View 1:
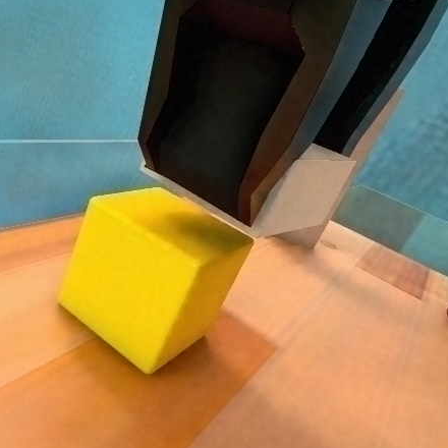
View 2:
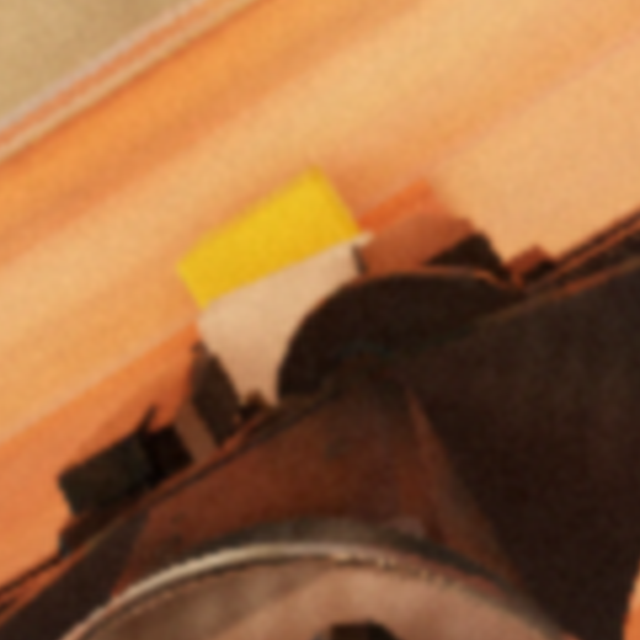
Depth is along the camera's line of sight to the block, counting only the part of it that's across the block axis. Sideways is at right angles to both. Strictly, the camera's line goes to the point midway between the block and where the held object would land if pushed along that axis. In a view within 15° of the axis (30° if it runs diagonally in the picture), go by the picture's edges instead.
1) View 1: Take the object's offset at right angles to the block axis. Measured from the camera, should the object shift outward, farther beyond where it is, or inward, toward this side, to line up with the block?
Outward
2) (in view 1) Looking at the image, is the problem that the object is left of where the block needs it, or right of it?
It's right of it.
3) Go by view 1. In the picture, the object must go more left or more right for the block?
More left
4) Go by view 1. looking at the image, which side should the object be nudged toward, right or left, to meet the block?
left
